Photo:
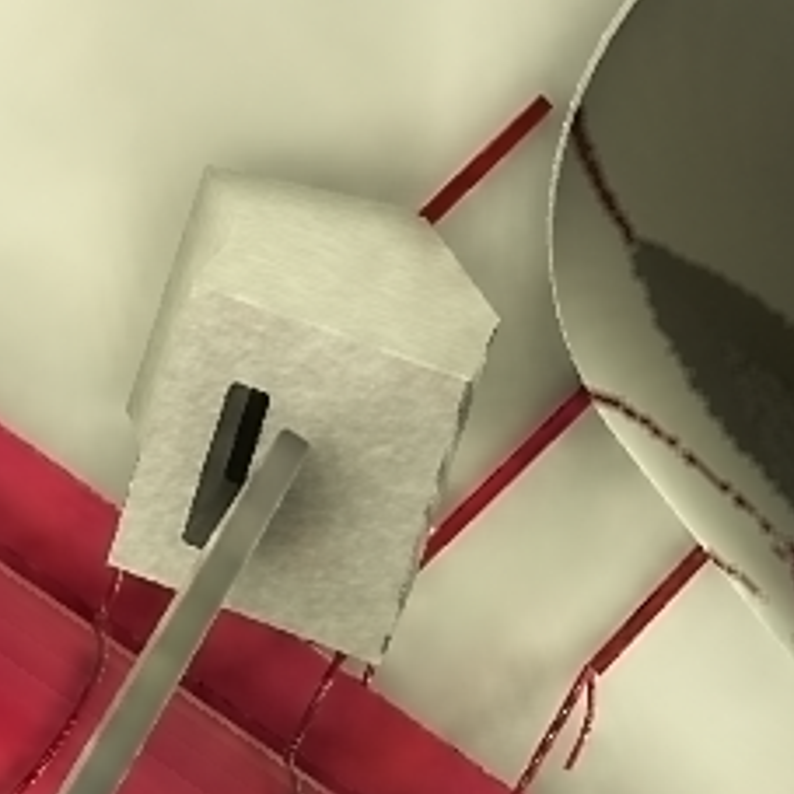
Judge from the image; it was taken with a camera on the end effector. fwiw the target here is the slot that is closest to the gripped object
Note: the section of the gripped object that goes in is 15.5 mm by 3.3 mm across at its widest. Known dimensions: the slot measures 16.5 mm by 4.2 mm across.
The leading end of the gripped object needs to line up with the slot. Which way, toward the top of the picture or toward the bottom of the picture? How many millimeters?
Up, 2 mm
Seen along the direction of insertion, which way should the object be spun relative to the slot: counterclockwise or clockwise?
It should be spun counterclockwise.
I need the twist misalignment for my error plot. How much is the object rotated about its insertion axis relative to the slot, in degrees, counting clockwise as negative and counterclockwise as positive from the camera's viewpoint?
-15°
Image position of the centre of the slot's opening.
[226, 468]
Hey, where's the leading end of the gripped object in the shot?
[261, 489]
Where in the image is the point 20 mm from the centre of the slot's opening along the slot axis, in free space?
[183, 531]
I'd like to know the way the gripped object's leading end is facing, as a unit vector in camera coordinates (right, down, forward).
[0.20, -0.06, 0.98]
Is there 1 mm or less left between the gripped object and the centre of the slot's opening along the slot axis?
Yes
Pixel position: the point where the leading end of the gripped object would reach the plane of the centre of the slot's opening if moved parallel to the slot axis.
[262, 488]
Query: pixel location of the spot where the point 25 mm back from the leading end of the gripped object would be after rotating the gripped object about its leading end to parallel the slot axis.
[210, 572]
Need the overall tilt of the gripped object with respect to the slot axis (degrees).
1°
